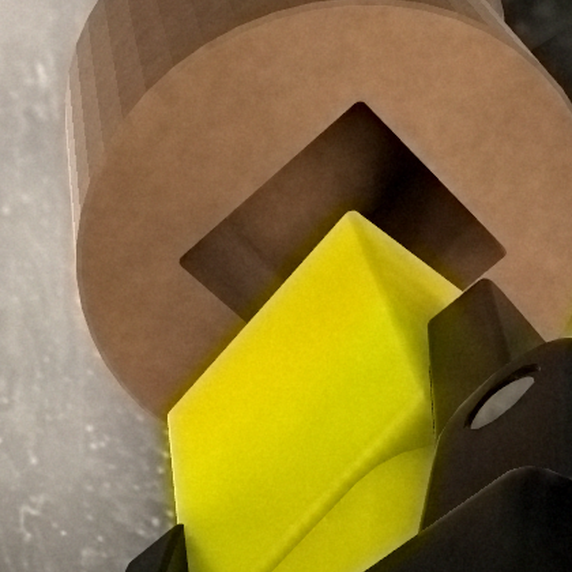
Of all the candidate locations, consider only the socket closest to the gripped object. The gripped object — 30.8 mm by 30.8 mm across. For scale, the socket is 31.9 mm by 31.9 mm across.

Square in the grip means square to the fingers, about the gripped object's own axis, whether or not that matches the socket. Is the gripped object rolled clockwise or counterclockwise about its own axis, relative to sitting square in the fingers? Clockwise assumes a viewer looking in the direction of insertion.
counterclockwise
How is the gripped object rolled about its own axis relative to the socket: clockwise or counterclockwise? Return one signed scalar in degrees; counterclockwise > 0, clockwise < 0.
7
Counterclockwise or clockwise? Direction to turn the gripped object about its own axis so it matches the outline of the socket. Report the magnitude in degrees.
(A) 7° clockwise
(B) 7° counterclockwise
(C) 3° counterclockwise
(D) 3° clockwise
A
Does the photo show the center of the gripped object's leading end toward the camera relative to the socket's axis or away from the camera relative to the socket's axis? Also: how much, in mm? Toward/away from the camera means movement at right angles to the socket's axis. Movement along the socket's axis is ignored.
toward, 5.1 mm
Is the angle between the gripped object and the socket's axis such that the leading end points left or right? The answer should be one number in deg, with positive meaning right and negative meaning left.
1
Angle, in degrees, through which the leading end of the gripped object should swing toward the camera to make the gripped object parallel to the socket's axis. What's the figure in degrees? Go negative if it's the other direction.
5
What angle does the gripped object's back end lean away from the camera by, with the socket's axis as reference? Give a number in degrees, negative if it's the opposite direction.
-5
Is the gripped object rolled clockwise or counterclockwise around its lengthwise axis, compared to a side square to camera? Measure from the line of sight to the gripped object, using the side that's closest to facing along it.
counterclockwise
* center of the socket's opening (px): (346, 256)
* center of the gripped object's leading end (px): (363, 389)
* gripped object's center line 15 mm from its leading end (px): (388, 464)
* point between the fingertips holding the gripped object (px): (378, 506)
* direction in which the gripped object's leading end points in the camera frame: [-0.13, -0.42, 0.90]
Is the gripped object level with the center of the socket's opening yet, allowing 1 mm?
no
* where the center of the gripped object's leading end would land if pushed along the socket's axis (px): (306, 236)
